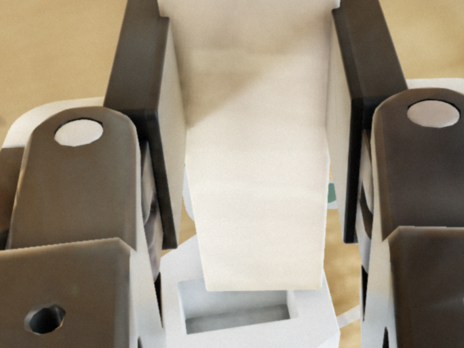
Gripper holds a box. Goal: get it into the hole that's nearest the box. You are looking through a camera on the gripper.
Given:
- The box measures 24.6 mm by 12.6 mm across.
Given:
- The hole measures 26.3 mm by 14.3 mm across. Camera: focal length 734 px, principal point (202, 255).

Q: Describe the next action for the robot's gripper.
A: Twist the box 9° counterclockwise, as seen from its back end. Shift the box 6 mm left and 1 mm towards the camera. Then guide it straight in.

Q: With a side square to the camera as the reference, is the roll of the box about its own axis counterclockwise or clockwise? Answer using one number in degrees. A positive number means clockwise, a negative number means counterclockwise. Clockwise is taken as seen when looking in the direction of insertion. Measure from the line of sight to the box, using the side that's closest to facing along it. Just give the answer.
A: 2

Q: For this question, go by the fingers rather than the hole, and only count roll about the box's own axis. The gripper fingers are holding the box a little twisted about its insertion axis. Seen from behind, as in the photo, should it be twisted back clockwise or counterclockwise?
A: Counterclockwise

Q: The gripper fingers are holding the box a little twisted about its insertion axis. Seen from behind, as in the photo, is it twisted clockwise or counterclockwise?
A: Clockwise
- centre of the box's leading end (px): (263, 267)
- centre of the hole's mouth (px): (236, 299)
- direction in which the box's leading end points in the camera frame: [0.10, 0.58, 0.81]
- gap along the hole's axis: 10 mm
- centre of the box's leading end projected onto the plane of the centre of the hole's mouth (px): (264, 291)
